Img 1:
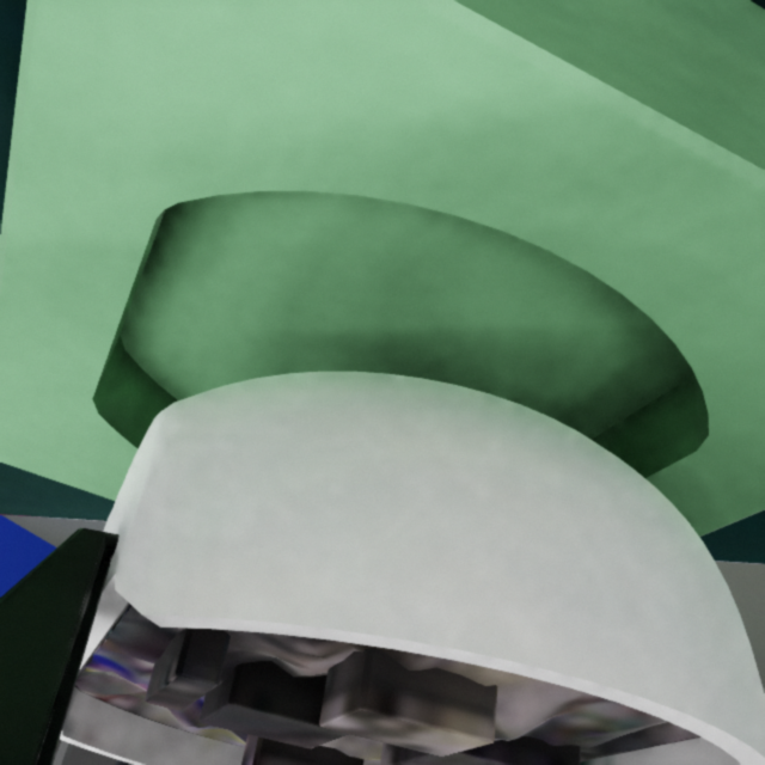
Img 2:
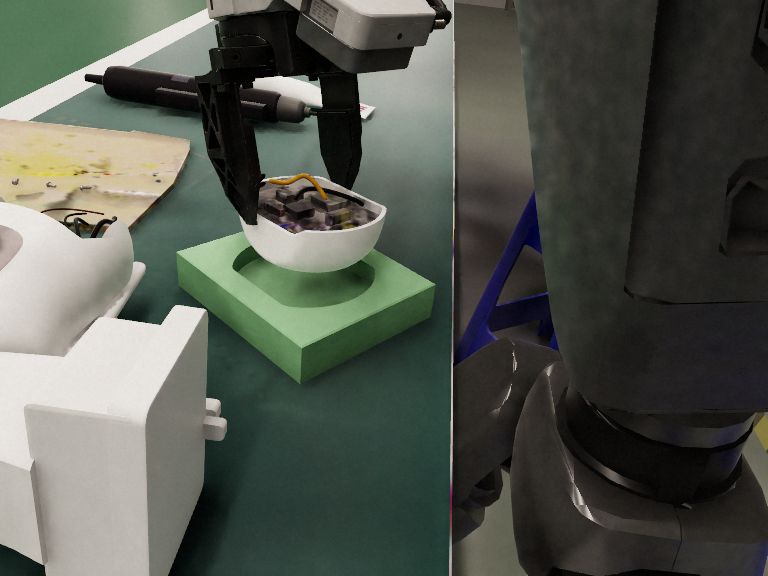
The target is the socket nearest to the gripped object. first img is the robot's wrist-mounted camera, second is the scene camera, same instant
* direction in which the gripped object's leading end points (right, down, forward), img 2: [-0.10, 0.87, 0.48]
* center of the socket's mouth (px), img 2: (304, 268)
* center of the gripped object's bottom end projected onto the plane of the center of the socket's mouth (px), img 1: (406, 431)

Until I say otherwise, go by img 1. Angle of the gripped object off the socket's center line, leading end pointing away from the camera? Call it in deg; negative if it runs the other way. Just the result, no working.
+1

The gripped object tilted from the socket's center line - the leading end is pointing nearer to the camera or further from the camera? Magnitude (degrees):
1° further
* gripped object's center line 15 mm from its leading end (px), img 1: (374, 628)
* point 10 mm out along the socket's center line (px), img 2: (305, 253)
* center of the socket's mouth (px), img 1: (371, 423)
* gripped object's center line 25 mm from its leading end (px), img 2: (312, 207)
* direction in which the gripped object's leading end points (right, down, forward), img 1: [0.14, -0.82, 0.55]
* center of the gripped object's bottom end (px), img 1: (391, 509)
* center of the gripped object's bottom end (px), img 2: (310, 248)
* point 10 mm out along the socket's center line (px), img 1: (356, 492)
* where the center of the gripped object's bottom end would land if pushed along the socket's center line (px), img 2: (309, 265)
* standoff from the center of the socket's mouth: 11 mm
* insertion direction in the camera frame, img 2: [-0.10, 0.85, 0.52]

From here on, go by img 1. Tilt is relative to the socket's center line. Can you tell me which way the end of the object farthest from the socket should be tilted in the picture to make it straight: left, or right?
Left

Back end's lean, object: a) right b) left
a
